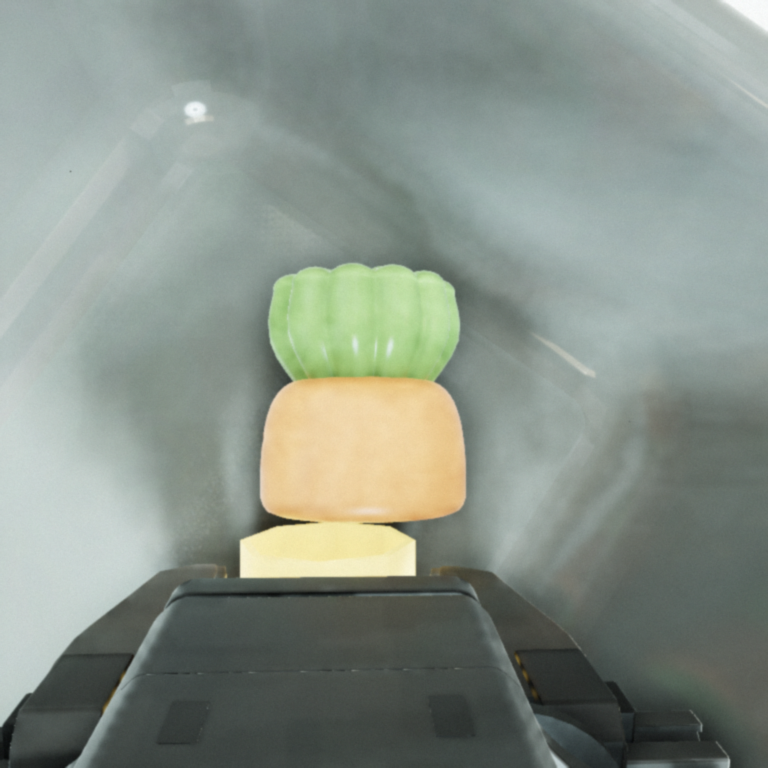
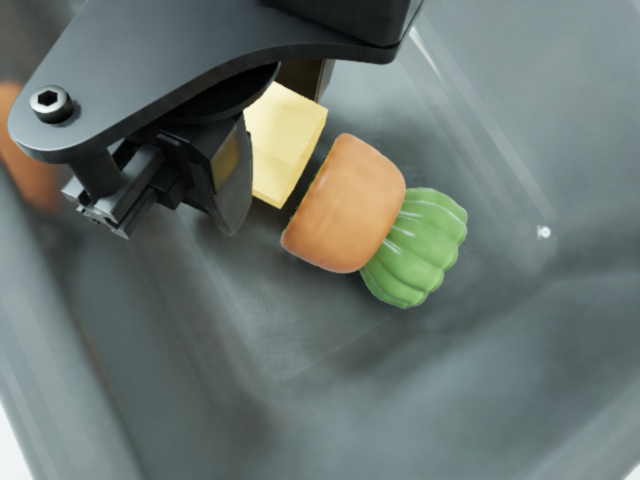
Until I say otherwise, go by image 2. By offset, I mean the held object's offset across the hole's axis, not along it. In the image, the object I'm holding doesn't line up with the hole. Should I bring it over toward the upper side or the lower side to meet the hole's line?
lower
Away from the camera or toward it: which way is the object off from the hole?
away
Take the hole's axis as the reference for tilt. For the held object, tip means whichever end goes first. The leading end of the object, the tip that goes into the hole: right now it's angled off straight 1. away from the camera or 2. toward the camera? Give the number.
2
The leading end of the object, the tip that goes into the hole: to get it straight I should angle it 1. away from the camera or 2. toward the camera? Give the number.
1
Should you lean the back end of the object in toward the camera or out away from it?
toward
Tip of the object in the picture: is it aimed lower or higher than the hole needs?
higher
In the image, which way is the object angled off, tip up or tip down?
Tip up
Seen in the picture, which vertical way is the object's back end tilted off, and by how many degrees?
Down, 3°
